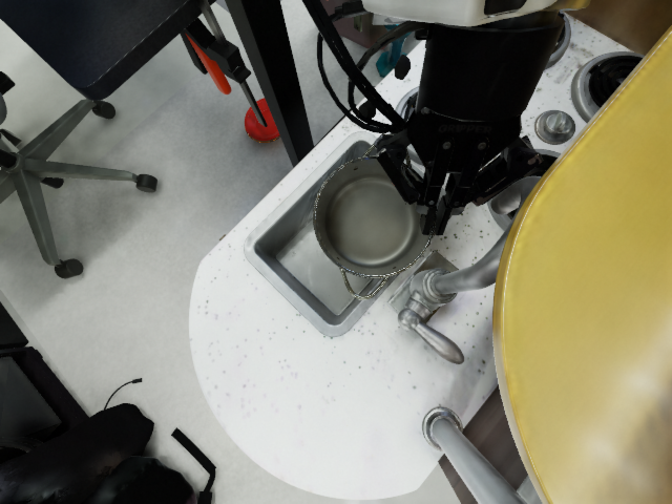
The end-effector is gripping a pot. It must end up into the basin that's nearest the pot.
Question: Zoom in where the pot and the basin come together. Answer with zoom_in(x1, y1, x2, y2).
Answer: zoom_in(180, 30, 570, 420)
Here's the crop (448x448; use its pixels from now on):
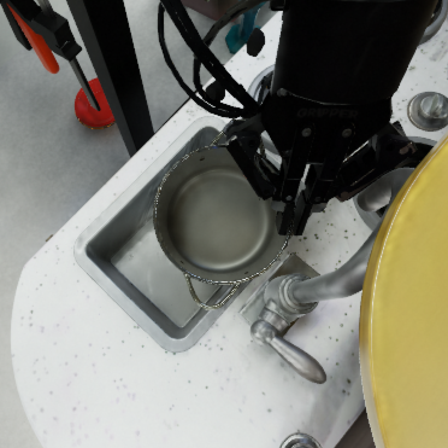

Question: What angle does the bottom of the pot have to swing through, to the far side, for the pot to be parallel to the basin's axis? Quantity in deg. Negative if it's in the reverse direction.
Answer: -14

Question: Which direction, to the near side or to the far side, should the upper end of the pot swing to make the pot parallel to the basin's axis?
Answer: far side

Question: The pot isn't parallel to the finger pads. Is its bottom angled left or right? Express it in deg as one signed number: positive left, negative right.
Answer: 0

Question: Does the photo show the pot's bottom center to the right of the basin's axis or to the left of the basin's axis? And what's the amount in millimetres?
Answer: right, 29.3 mm

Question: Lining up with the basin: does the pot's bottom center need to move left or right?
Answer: left
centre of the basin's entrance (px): (193, 225)
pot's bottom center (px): (219, 220)
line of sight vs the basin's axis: 17°
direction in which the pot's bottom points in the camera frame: [0.08, -0.03, 1.00]
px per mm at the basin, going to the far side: 0.8

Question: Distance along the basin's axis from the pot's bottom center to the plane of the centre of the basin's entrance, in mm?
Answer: Hard to tell from this far: roughly 2 to 42 mm. A closer look would help.
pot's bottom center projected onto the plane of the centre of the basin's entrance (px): (218, 226)
